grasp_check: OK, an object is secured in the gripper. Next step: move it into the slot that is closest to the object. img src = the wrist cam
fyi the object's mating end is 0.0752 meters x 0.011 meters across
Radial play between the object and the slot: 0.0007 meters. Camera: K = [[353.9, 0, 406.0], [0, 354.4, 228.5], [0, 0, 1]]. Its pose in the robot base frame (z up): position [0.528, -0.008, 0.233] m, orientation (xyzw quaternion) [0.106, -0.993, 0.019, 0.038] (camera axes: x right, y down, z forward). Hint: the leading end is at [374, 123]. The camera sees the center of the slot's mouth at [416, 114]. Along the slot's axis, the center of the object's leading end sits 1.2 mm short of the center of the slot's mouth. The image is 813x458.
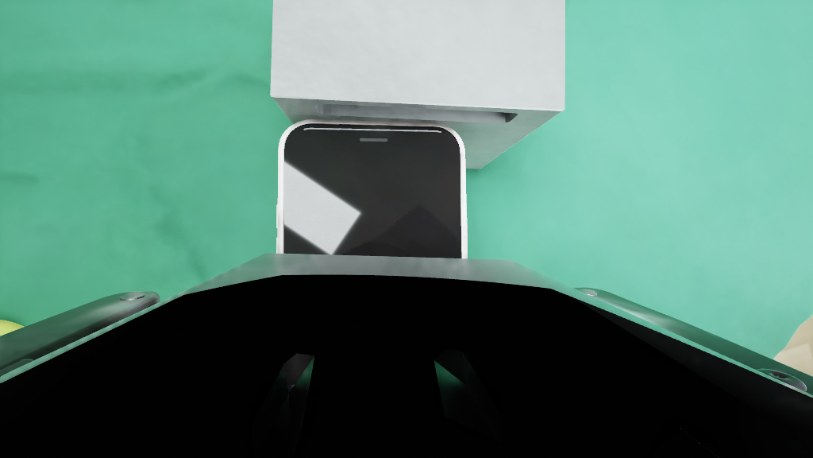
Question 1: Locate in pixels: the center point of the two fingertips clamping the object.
[374, 287]
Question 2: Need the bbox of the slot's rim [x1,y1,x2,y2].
[314, 103, 519, 123]
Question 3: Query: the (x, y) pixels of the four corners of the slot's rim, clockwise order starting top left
[314, 103], [519, 112], [507, 123], [320, 115]
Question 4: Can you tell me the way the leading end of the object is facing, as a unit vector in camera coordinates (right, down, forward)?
[0.00, -1.00, 0.04]
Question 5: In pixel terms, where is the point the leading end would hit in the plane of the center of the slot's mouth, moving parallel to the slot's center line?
[374, 121]
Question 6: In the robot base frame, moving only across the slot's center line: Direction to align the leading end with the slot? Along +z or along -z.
+z
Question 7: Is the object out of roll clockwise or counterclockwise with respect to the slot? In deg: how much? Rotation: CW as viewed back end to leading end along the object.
1 degree clockwise
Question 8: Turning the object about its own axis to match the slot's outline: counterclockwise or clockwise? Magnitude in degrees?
1 degree counterclockwise
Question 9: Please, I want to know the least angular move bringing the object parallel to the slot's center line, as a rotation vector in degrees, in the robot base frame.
[-1, 0, -1]
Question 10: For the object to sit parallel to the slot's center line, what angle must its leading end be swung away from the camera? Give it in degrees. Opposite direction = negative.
-1
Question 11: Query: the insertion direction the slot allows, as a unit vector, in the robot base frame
[0.19, -0.98, 0.00]
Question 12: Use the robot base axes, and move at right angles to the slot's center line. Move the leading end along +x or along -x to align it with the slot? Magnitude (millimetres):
16.3 mm -x
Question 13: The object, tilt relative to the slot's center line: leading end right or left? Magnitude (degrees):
1 degree left
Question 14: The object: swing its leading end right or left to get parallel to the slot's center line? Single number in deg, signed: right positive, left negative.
1
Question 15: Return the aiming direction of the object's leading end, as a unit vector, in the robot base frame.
[0.21, -0.98, -0.01]
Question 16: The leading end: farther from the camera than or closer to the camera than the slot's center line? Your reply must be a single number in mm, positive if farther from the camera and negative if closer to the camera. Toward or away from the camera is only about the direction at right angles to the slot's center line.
9.5
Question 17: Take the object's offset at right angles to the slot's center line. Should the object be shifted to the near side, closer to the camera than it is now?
Yes
